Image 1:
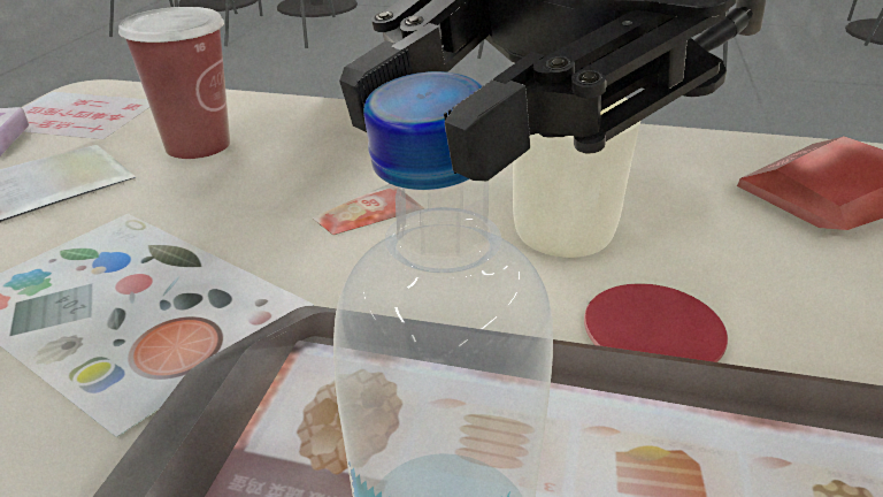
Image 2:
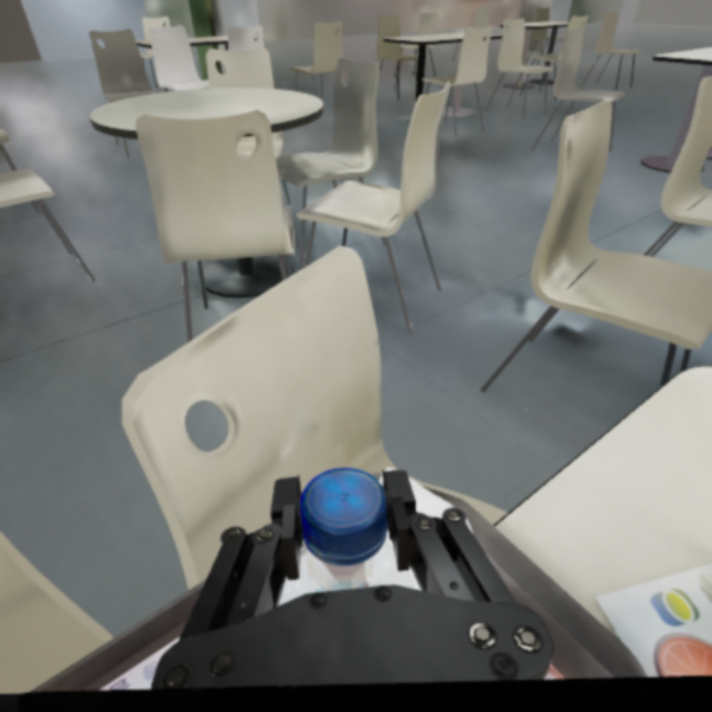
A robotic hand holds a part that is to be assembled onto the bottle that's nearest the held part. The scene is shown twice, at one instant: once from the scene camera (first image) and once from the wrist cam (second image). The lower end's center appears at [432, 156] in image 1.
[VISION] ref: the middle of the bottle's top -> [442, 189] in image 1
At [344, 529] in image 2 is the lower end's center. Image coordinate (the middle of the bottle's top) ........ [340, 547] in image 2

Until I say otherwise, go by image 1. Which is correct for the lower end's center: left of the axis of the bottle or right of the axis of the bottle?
Left
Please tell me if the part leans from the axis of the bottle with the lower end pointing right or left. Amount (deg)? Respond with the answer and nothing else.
5 deg right
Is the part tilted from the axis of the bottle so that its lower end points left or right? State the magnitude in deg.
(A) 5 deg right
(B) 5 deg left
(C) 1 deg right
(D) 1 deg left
A
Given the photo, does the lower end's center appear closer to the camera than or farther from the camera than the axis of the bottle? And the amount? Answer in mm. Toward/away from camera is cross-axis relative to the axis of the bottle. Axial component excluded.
0 mm
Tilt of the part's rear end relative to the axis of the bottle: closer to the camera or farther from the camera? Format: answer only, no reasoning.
Closer
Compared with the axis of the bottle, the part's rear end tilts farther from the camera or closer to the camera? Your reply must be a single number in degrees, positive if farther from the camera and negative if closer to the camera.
-5
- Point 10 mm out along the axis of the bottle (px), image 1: [442, 154]
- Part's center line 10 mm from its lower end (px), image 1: [428, 122]
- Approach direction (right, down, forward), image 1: [0.01, 0.83, 0.55]
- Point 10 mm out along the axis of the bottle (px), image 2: [339, 532]
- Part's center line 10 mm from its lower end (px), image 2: [344, 510]
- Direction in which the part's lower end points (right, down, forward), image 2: [0.02, 0.86, 0.52]
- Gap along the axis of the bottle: 9 mm
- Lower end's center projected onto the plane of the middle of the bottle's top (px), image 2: [345, 542]
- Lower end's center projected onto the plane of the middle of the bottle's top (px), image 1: [432, 188]
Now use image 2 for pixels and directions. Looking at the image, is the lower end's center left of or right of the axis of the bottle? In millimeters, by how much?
2 mm right
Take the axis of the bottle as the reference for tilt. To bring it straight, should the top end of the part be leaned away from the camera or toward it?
Lean it 7 degrees toward the camera.
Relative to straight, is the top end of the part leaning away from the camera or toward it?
It leans 7 degrees away from the camera.
